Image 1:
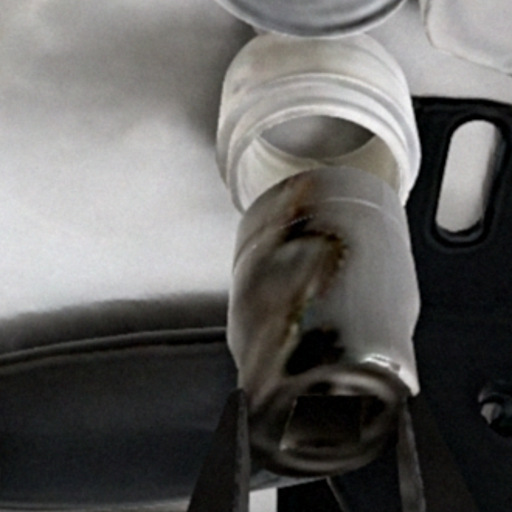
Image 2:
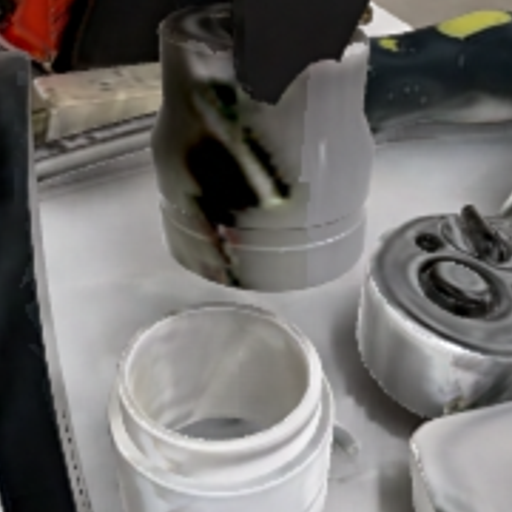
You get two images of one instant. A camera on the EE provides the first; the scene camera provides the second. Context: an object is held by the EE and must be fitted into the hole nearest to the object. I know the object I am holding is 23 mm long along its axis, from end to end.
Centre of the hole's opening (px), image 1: [318, 182]
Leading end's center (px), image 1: [318, 230]
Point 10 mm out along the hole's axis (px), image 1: [322, 233]
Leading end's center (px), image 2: [263, 240]
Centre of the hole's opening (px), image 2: [218, 366]
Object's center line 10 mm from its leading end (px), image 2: [267, 151]
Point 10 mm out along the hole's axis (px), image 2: [221, 292]
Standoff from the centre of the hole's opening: 14.9 mm
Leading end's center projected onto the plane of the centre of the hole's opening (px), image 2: [252, 352]
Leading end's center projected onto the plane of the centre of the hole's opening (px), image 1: [313, 153]
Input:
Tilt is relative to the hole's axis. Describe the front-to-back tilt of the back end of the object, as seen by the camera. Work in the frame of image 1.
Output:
Leaning away from the camera
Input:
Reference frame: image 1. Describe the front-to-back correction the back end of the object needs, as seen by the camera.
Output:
Leaning toward the camera
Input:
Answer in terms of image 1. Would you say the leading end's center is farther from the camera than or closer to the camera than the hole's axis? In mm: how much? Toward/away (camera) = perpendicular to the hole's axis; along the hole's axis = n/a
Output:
4.6 mm closer
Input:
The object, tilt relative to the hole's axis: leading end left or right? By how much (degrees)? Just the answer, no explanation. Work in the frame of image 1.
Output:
0 deg
